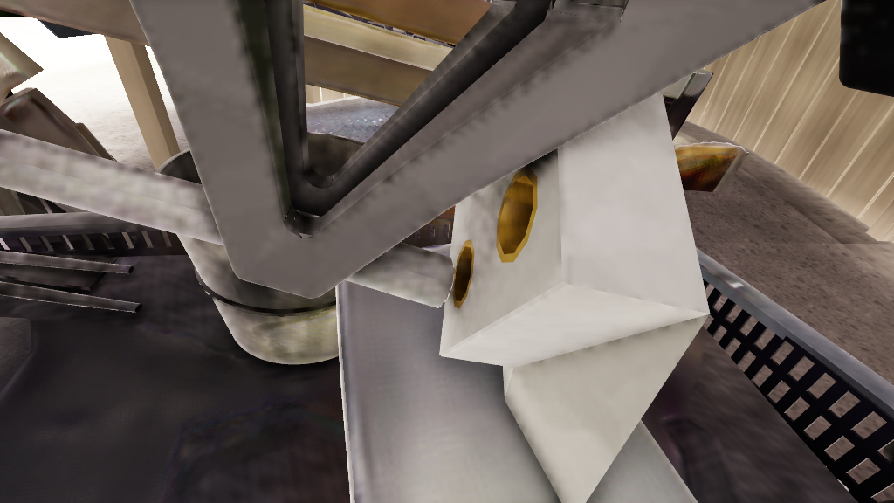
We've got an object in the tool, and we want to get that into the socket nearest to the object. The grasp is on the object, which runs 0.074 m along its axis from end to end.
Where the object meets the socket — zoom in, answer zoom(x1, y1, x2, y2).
zoom(340, 220, 510, 390)
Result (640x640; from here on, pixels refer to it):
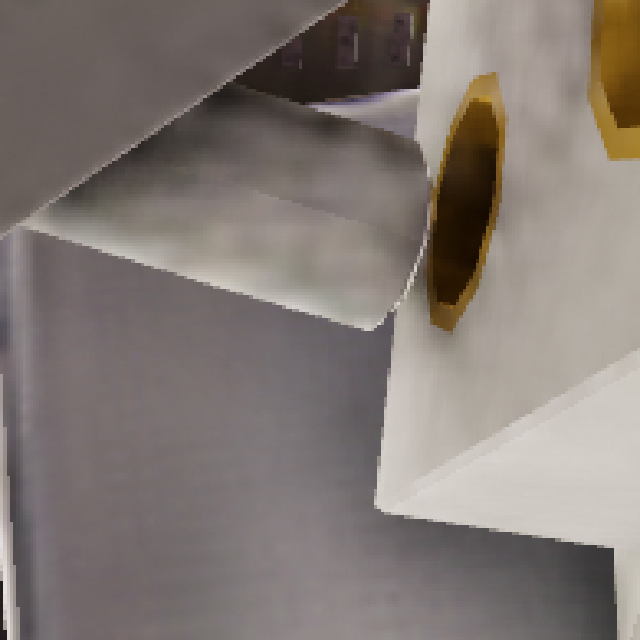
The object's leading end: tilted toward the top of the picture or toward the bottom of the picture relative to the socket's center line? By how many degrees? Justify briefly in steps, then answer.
Leading end at [393, 235]
10 mm back along its center line: [229, 186]
If it were straight, that would be at [220, 201]
The difference has a component of 16.3 px toward the top of the picture
At about 18.21 px/mm, that's 16.3 / 18.21 = 0.9 mm
Its rear end leans asin(0.9 / 10) = 5° that way, so its leading end points toward the bottom of the picture
=> down, 5 degrees
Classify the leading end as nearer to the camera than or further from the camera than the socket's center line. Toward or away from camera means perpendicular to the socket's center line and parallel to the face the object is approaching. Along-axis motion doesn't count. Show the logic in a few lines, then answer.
Leading end at [393, 235], socket at [462, 199]
Gap along the axis ≈ 3.1 mm
Pushed straight in, it lands at [444, 245]
Its miss has a component of 9.3 px further from the camera
Scale that way ≈ 4.39 px/mm
Offset = 9.3 / 4.39 = 2.1 mm
=> further
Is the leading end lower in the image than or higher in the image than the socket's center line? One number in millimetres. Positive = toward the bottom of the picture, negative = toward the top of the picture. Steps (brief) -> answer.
Leading end at [393, 235], socket at [462, 199]
Gap along the axis ≈ 3.1 mm
Pushed straight in, it lands at [444, 245]
Its miss has a component of 48.0 px toward the bottom of the picture
Scale that way ≈ 17.64 px/mm
Offset = 48.0 / 17.64 = 2.7 mm
=> 2.7
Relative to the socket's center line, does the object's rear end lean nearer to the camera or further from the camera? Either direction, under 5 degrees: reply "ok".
nearer
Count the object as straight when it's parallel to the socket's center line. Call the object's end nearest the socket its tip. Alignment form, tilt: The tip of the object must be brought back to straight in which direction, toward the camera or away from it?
The tip must be brought back 9° toward the camera.
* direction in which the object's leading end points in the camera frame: [0.89, 0.29, 0.35]
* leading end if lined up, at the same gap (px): [410, 189]
